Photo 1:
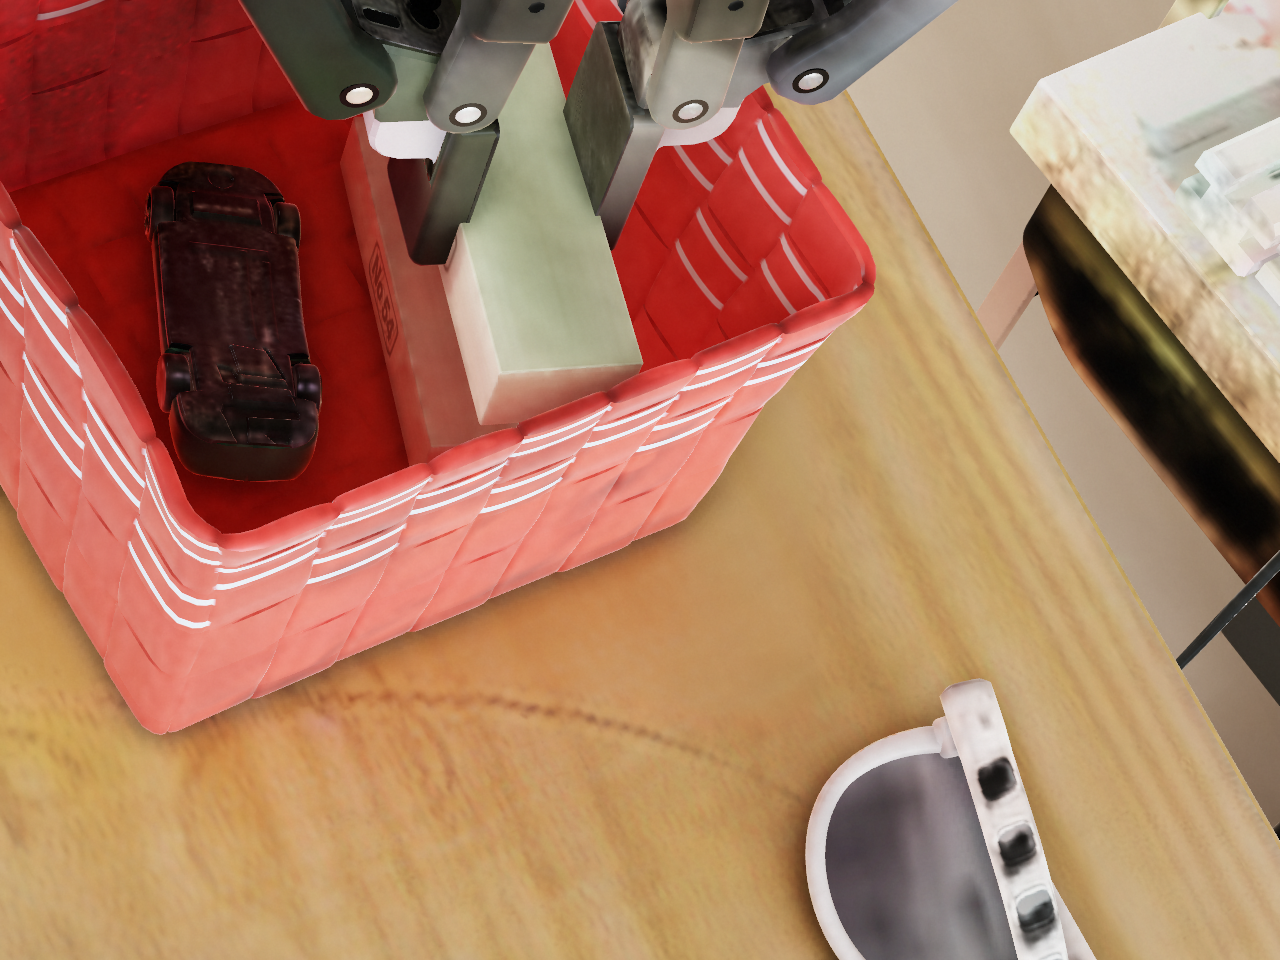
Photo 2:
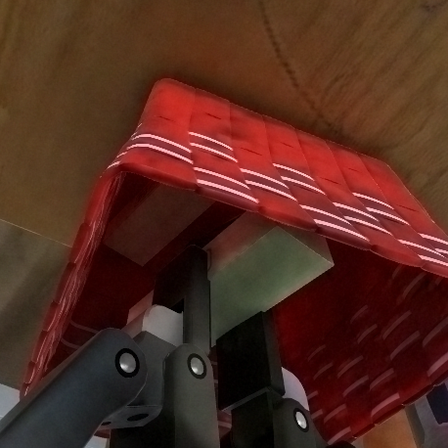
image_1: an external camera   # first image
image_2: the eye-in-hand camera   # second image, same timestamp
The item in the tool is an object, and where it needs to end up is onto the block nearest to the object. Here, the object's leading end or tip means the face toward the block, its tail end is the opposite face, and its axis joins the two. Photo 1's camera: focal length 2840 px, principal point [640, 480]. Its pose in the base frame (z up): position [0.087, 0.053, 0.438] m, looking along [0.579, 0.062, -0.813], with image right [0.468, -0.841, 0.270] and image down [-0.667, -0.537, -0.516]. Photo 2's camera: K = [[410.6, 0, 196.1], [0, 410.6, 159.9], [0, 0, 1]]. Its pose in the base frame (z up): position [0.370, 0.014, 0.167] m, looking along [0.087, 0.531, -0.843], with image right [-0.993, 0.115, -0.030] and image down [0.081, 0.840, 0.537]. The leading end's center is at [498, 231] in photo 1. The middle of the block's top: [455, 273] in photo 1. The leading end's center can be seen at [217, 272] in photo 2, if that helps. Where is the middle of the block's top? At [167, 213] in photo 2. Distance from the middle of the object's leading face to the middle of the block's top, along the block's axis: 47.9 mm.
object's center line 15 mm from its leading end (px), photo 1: [518, 177]
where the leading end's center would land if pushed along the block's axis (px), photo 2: [216, 191]
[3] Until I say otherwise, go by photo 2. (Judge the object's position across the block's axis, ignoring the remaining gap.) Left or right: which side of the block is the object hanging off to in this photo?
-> right
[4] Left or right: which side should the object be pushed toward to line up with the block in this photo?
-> left
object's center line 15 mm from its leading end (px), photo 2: [218, 308]
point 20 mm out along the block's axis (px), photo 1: [479, 209]
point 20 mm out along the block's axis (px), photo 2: [163, 243]
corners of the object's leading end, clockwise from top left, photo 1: [383, 57], [516, 53], [620, 416], [479, 426]
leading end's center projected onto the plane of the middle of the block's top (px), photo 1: [437, 386]
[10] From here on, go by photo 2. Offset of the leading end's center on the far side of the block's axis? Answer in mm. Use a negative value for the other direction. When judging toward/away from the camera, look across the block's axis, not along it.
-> -15
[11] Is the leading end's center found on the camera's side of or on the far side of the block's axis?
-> camera's side
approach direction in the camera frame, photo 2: [0.03, -0.54, 0.84]
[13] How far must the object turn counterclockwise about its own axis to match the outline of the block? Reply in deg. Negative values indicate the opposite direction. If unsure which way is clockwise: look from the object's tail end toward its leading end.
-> -0.6
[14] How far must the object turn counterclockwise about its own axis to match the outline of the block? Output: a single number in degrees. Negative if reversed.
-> -0.6
